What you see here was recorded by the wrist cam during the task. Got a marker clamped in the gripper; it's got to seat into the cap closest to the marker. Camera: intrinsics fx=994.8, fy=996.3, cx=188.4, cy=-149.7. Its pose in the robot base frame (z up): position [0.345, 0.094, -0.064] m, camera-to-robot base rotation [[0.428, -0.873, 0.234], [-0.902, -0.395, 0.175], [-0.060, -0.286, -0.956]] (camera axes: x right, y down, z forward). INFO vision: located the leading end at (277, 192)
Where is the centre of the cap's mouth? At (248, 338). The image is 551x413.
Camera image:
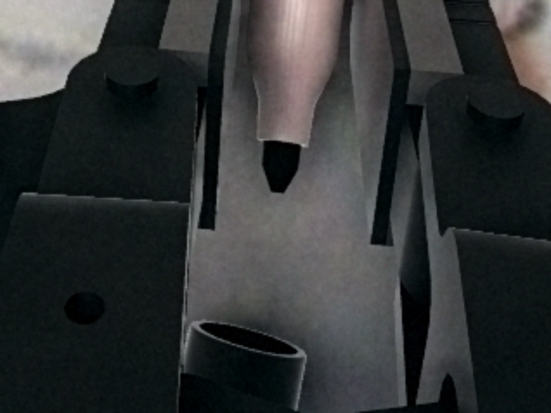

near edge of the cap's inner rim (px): (246, 347)
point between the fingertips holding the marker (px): (298, 0)
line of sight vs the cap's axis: 81 degrees
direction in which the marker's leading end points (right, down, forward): [-0.13, 0.93, -0.33]
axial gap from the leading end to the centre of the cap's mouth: 0.0184 m
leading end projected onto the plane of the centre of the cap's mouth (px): (245, 351)
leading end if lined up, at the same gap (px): (277, 190)

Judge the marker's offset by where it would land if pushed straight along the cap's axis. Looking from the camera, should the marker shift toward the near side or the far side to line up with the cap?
Far side

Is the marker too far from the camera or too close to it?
Too close to the camera, by 9.0 mm.

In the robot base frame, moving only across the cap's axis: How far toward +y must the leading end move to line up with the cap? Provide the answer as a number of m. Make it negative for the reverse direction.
-0.0003

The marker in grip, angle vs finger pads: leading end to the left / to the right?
left

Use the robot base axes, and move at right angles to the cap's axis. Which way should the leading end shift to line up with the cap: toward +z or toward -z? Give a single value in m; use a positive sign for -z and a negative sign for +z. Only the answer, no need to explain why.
0.0090

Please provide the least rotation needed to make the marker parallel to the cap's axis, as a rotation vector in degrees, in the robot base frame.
[1, -3, -6]

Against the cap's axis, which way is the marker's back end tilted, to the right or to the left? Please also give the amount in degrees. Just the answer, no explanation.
left, 6 degrees

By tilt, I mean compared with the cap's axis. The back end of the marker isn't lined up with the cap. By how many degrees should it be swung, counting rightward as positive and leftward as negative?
+6°

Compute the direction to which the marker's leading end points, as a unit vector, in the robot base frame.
[-0.95, -0.31, 0.06]

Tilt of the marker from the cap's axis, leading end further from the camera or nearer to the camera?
nearer
